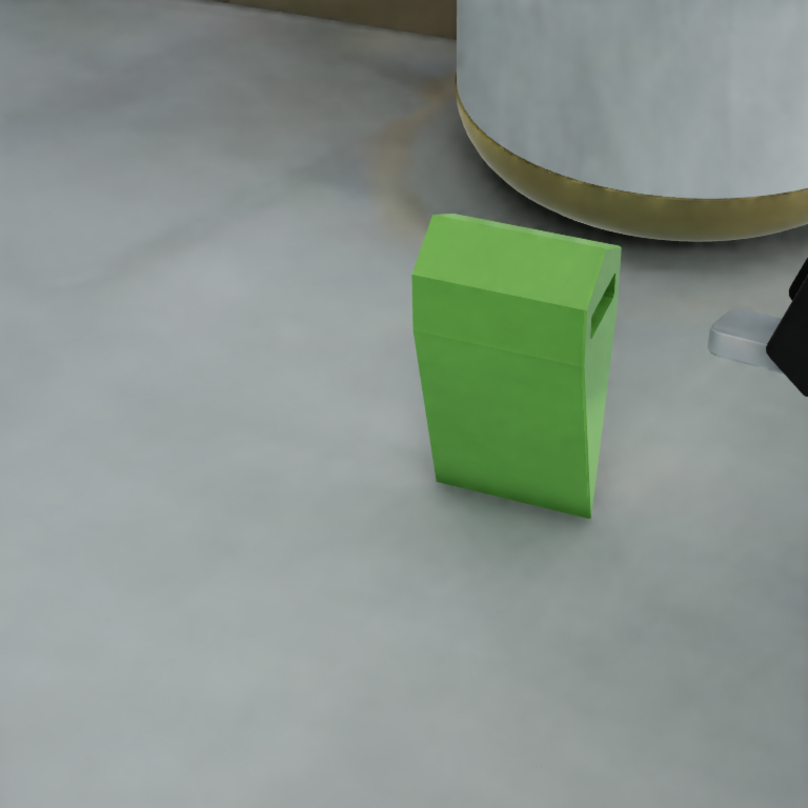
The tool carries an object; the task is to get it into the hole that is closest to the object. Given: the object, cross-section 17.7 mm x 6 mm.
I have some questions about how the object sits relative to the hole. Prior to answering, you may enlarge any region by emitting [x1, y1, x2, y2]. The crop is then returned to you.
[528, 200, 808, 480]
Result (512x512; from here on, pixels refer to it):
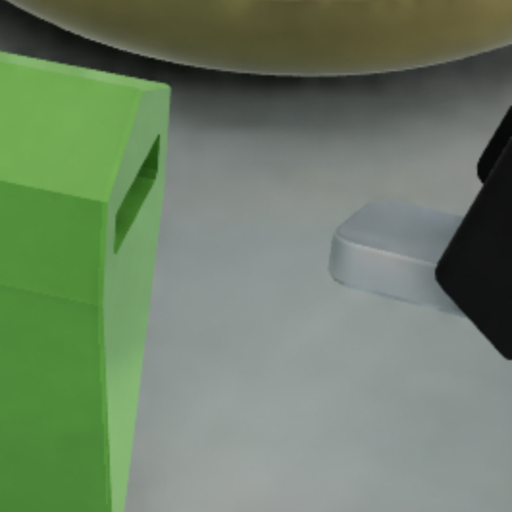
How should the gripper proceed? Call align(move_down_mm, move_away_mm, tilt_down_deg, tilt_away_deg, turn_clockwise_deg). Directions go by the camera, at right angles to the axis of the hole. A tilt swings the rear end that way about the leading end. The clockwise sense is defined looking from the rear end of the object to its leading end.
align(0.1, 0.2, -2, 8, -16)
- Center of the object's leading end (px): [346, 236]
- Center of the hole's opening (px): [137, 194]
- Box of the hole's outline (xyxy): [113, 131, 160, 258]
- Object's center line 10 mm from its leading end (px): [426, 256]
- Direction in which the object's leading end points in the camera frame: [-0.87, -0.25, 0.42]
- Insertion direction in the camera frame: [-0.93, -0.21, 0.30]
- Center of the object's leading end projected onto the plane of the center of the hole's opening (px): [137, 193]
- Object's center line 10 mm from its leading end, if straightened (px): [429, 254]
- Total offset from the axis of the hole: 0.2 mm
